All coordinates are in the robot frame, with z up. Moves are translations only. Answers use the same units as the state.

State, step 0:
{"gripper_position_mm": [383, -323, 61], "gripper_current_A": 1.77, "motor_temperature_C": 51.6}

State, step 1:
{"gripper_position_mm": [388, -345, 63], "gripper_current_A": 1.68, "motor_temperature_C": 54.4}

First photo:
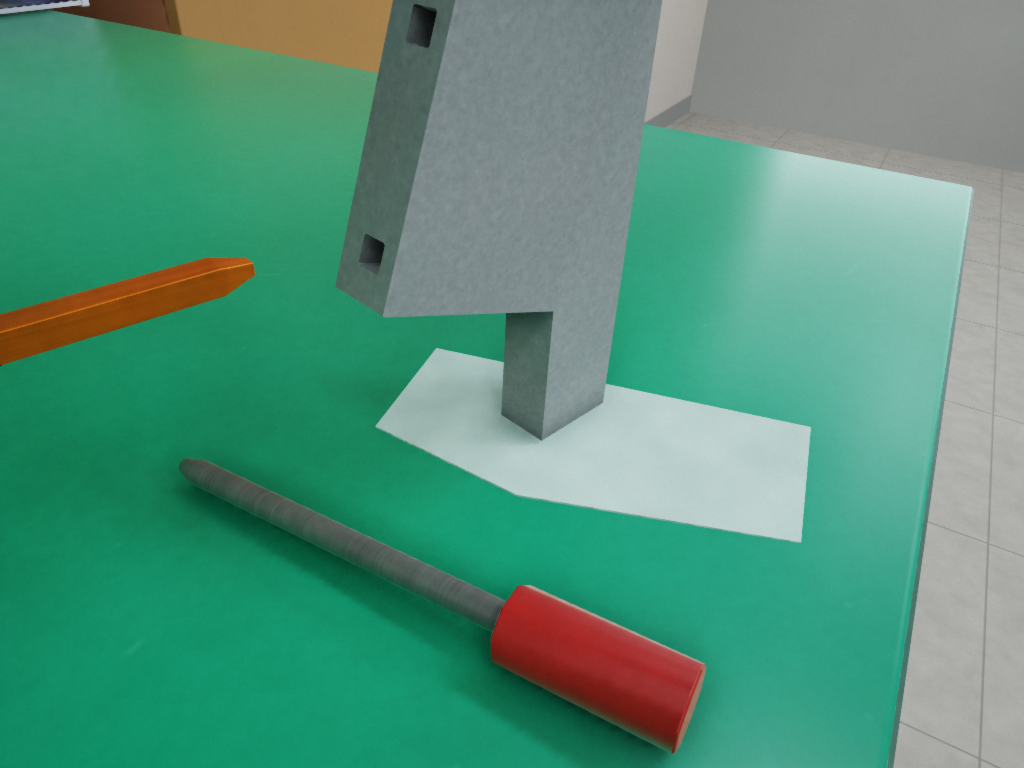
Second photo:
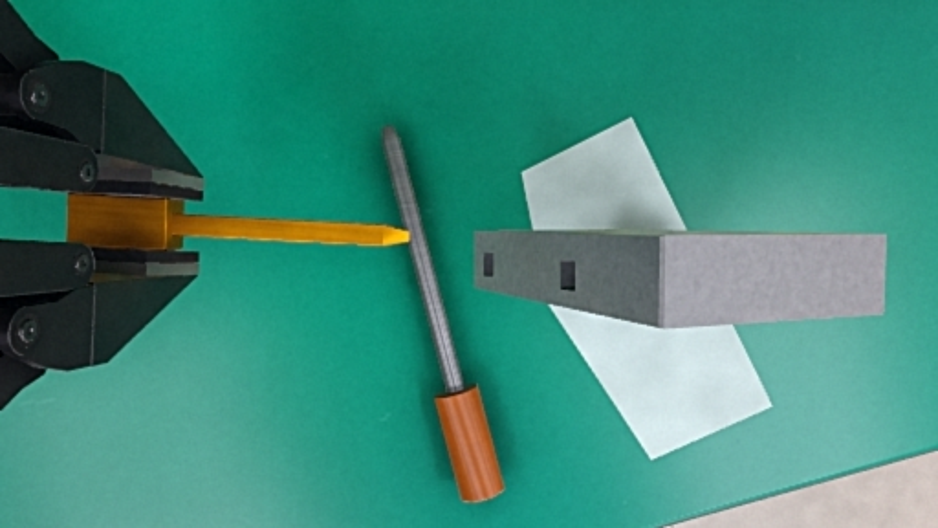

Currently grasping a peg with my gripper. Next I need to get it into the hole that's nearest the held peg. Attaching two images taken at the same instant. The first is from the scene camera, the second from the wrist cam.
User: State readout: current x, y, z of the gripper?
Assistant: [388, -345, 63]
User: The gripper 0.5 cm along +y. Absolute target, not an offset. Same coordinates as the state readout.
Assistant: [388, -340, 63]
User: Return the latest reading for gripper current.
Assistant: 1.68 A
